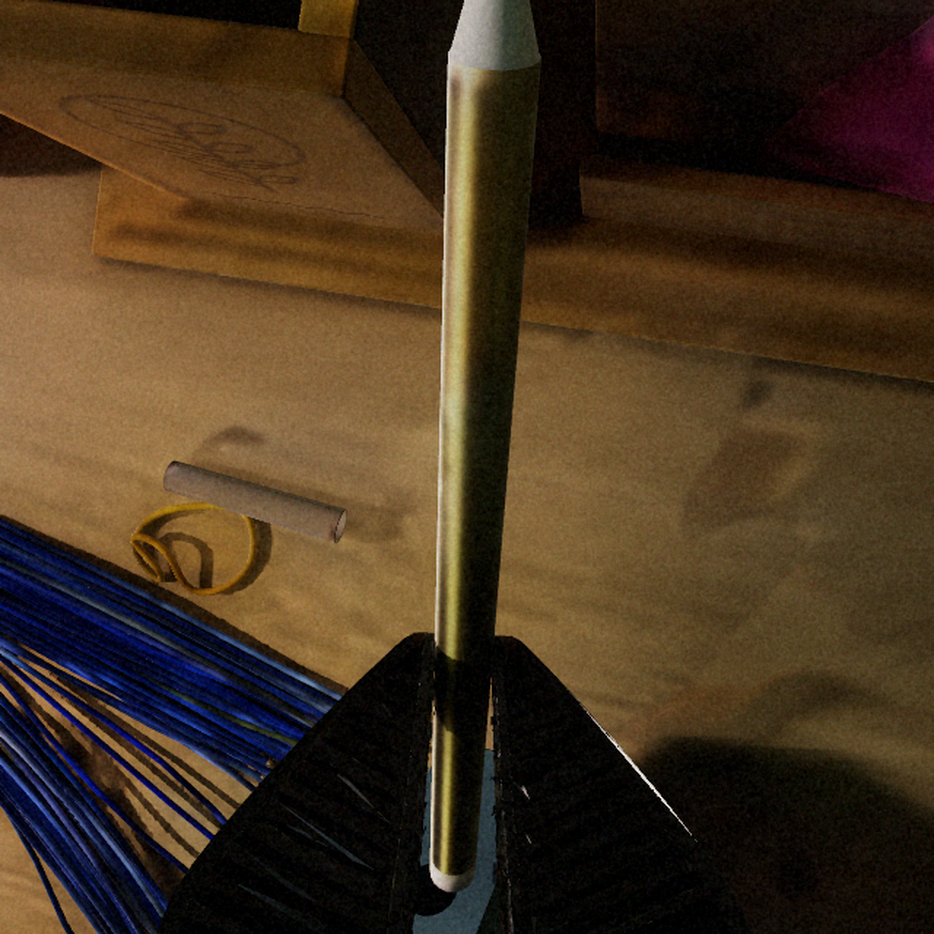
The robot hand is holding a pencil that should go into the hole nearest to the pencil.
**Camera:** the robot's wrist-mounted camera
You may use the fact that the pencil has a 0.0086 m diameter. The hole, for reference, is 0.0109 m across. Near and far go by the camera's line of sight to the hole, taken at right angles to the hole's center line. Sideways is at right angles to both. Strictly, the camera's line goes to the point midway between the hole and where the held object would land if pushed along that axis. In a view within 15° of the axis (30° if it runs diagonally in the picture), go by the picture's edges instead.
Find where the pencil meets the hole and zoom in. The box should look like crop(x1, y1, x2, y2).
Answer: crop(370, 744, 560, 934)
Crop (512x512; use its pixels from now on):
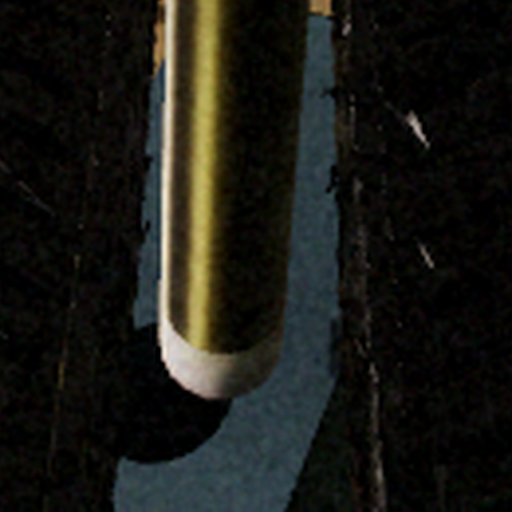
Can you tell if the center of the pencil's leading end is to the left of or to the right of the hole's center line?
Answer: right
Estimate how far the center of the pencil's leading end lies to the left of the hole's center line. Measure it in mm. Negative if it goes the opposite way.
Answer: -5.0
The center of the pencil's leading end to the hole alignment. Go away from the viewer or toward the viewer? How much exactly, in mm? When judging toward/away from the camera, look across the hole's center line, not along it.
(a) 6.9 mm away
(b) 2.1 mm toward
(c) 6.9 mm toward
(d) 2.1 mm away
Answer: d
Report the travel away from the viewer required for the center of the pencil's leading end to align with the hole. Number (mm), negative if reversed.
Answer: +2.1
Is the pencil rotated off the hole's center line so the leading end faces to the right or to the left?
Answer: left
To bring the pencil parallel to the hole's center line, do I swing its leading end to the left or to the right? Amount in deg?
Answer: 12° right
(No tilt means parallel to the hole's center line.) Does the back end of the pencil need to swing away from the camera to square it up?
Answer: Yes
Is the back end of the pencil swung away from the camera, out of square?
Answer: No
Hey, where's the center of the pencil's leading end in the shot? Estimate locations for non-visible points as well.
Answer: [220, 345]
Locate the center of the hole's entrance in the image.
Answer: [161, 390]
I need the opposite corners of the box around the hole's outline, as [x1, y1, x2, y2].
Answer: [88, 320, 234, 463]
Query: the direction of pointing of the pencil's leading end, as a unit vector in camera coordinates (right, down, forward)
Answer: [-0.04, 0.77, 0.64]
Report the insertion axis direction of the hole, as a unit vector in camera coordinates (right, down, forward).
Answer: [0.21, 0.79, 0.58]
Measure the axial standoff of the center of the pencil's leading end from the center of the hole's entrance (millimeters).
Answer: 4.9
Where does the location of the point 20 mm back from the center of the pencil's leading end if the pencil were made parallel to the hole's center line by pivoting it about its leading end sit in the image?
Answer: [154, 180]
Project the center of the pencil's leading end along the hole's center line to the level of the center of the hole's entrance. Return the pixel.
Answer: [235, 383]
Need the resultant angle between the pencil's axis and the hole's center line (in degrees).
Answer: 14
